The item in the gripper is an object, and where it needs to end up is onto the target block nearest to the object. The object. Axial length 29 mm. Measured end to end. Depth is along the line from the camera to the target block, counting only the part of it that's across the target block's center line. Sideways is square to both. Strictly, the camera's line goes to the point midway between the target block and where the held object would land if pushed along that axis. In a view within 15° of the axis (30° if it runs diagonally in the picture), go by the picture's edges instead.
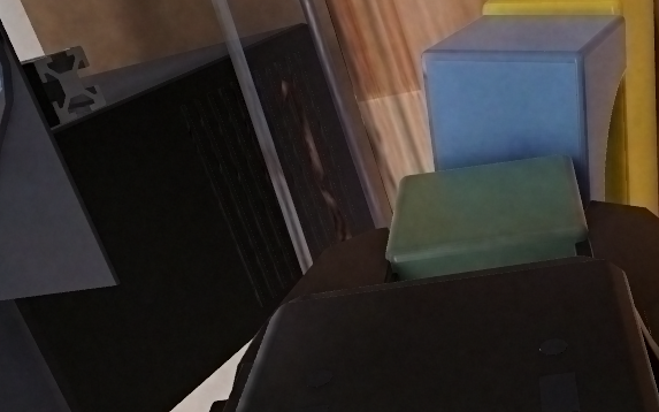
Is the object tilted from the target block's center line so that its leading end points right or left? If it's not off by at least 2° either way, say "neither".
Left

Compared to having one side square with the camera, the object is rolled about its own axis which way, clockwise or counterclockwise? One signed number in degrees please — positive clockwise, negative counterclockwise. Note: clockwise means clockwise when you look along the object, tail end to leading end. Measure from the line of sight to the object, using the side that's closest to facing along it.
-6

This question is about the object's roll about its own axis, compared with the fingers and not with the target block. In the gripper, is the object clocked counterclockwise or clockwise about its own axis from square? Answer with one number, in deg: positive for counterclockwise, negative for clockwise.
-1

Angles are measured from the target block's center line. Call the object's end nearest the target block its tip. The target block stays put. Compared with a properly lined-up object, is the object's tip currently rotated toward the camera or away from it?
The tip is rotated 13° away from the camera.

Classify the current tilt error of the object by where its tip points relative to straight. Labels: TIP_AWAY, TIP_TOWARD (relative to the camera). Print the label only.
TIP_AWAY

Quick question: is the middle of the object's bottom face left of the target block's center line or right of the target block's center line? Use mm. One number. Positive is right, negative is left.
0.2

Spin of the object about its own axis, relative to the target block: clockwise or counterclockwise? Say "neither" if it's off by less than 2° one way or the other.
Counterclockwise

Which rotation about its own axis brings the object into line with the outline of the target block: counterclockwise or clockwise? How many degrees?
3° clockwise

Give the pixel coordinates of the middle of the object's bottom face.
(496, 237)

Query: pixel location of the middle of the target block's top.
(511, 218)

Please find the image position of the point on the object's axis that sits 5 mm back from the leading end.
(496, 250)

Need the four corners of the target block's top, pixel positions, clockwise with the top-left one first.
(417, 51), (582, 53), (596, 370), (453, 351)

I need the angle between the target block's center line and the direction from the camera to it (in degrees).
32

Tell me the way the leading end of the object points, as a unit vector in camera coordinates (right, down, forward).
[-0.03, -0.46, 0.89]

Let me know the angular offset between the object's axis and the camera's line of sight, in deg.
26

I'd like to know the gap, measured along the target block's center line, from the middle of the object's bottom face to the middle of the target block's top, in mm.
7.4

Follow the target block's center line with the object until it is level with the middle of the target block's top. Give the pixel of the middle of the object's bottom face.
(511, 219)

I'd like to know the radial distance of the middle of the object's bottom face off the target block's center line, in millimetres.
0.3
